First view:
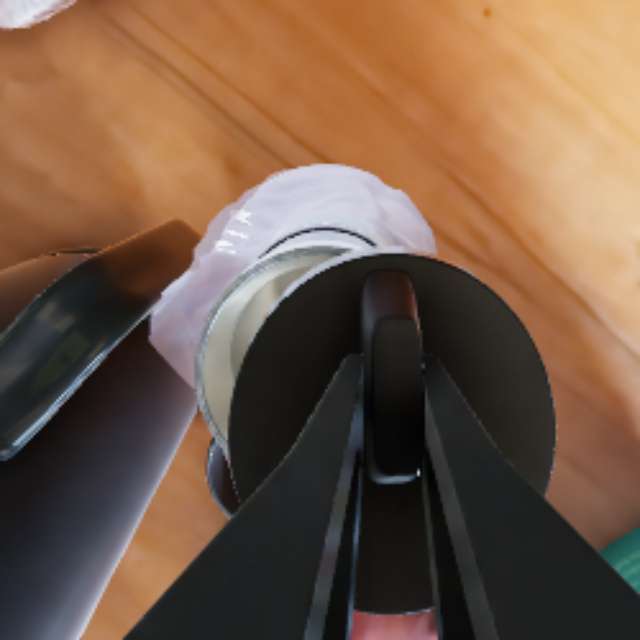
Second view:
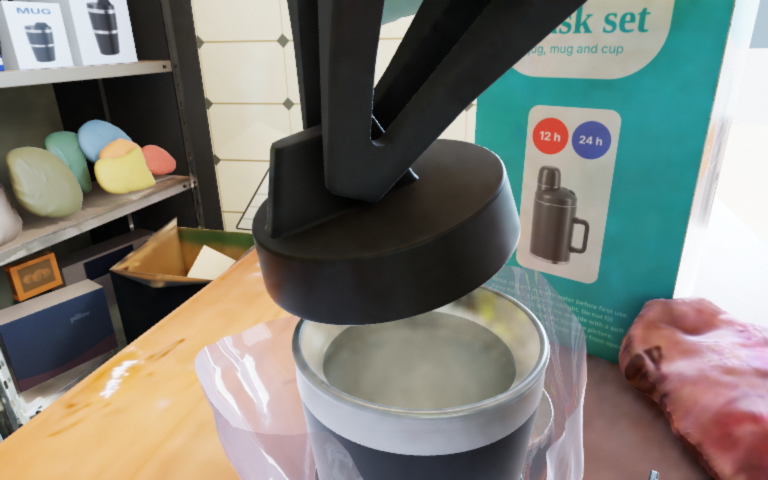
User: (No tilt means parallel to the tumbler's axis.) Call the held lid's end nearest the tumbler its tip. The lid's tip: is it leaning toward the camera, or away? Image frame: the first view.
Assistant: away

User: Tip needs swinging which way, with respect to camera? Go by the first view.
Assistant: Toward the camera.

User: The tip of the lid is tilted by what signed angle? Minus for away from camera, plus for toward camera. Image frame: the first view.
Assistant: -14.3°

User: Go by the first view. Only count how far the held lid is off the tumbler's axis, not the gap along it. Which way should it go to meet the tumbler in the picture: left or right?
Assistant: Left

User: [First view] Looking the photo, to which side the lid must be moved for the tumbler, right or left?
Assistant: Left

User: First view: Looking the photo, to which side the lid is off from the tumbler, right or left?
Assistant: Right
